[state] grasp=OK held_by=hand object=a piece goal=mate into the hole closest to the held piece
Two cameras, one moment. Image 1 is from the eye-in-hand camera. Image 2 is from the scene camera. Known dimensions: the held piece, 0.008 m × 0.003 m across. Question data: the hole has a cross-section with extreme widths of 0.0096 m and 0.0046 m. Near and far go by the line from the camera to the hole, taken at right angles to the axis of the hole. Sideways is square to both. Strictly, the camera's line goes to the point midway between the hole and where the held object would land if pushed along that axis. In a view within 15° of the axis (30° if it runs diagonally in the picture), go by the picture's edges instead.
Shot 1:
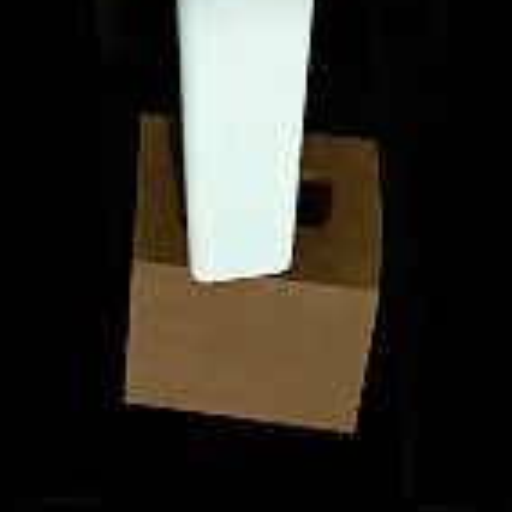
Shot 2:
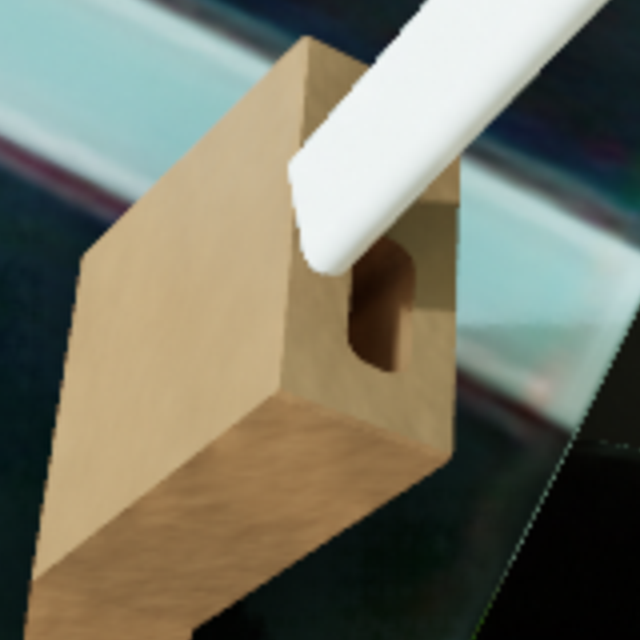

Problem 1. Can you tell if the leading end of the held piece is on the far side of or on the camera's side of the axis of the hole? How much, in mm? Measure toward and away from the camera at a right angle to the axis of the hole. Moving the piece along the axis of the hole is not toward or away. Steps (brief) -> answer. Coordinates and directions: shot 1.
Shot 1: leading end at (240, 257), hole at (274, 194)
Shot 2: leading end at (319, 214), hole at (382, 301)
Let g be the gap along the axis, d the offset away from shot 1's camera, and s the offset to the right in shot 1
s ≈ -2.4 mm
In shot 1 it looks -4.7 mm out along the axis: 0.4 g + 0.92 d + 0.02 s = -4.7
In shot 2 it looks 0.3 mm out along the axis: 0.71 g + 0.45 d - 0.54 s = 0.3
Solving: g = 2.5 mm, d = -6.1 mm
Answer: 6.1 mm to the camera's side
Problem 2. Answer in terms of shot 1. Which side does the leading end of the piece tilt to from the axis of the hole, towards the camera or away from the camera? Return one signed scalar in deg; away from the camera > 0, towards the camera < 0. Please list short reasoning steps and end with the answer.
If it were straight, the piece would be seen about 22° from end-on
It's seen about 17° from end-on
Its back end leans 22 - 17 = 5° towards the camera, so its leading end points away from the camera
Answer: 5
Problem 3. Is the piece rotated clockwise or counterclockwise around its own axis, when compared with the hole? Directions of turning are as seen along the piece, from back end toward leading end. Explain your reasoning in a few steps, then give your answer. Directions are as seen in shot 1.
Across its leading end, its midline runs from (189, 264) to (291, 250)
Matched to the hole, that would run from (189, 250) to (291, 263)
So it's rolled about 14° counterclockwise
Answer: counterclockwise
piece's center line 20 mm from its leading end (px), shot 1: (242, 164)
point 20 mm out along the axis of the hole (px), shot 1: (284, 75)
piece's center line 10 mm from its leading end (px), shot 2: (403, 121)
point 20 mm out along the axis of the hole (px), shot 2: (593, 136)
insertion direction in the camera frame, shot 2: [-0.62, 0.43, 0.66]
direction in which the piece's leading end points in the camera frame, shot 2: [-0.54, 0.46, 0.70]
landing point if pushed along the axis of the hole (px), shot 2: (297, 233)
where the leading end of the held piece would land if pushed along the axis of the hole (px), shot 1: (239, 269)
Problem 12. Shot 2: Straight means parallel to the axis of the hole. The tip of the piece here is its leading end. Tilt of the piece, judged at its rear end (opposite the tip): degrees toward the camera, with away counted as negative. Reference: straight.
3°
